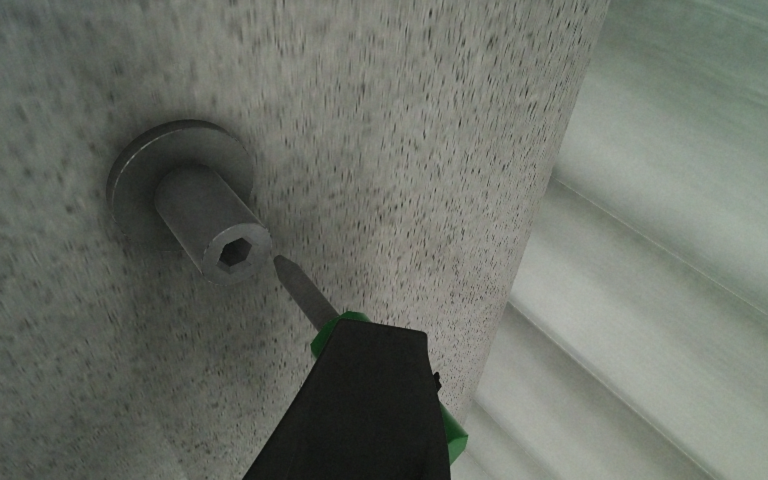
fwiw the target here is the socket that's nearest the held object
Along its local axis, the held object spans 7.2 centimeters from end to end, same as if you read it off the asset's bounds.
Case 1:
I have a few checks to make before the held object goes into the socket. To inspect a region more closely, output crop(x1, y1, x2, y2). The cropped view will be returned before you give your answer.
crop(220, 180, 390, 350)
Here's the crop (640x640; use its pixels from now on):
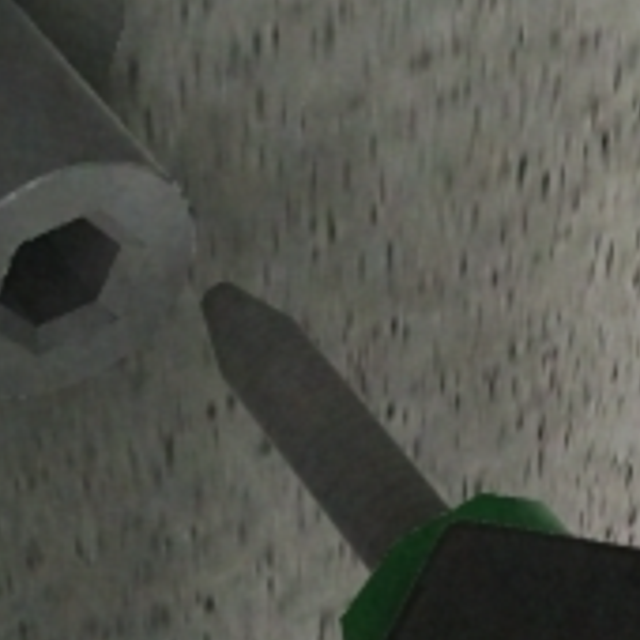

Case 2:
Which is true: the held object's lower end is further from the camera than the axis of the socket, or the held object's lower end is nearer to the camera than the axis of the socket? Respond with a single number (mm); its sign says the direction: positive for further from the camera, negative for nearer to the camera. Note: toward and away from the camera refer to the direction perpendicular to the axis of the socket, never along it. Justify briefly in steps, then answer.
Leading end at x=217, y=296, socket at x=68, y=284
Gap along the axis ≈ 7.0 mm
Pushed straight in, it lands at x=172, y=243
Its miss has a component of 32.5 px further from the camera
Scale that way ≈ 8.78 px/mm
Offset = 32.5 / 8.78 = 3.7 mm
=> 3.7

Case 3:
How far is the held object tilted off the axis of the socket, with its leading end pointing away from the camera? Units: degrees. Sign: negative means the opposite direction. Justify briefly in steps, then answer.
Leading end at x=217, y=296
20 mm back along its center line: x=352, y=467
If it were straight, that would be at x=360, y=461
The difference has a component of 0.3 px further from the camera
At about 7.84 px/mm, that's 0.3 / 7.84 = 0.0 mm
Its rear end leans asin(0.0 / 20) = 0° that way
=> 0

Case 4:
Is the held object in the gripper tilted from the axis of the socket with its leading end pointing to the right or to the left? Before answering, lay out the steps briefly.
Leading end at x=217, y=296
20 mm back along its center line: x=352, y=467
If it were straight, that would be at x=360, y=461
The difference has a component of 9.4 px to the left
At about 14.33 px/mm, that's 9.4 / 14.33 = 0.7 mm
Its rear end leans asin(0.7 / 20) = 2° that way, so its leading end points to the right
=> Right

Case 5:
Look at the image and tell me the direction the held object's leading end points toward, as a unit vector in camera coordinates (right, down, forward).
[-0.59, -0.59, 0.55]
